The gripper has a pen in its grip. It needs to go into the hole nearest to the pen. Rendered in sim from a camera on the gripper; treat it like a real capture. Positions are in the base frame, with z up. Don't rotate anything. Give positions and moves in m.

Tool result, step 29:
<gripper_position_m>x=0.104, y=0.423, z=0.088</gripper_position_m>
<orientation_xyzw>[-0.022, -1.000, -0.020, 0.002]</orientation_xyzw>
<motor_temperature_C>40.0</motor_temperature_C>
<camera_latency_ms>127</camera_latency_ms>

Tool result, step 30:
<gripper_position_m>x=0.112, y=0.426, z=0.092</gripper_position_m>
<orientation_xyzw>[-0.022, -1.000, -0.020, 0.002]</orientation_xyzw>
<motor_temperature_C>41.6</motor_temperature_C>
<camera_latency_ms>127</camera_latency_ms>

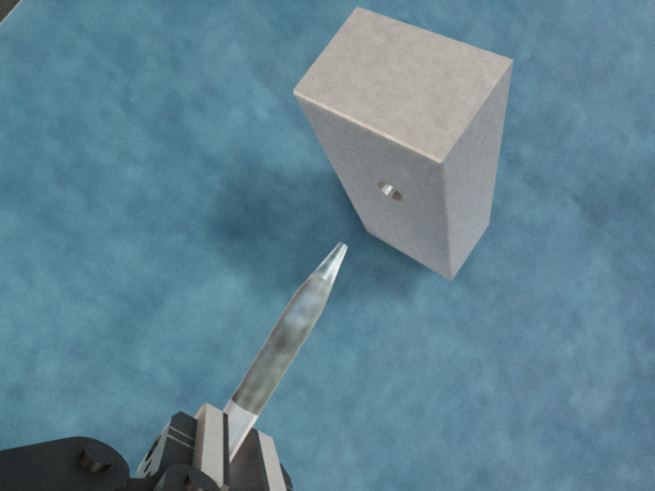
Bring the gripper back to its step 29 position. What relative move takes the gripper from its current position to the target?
x=-0.008, y=-0.003, z=-0.004
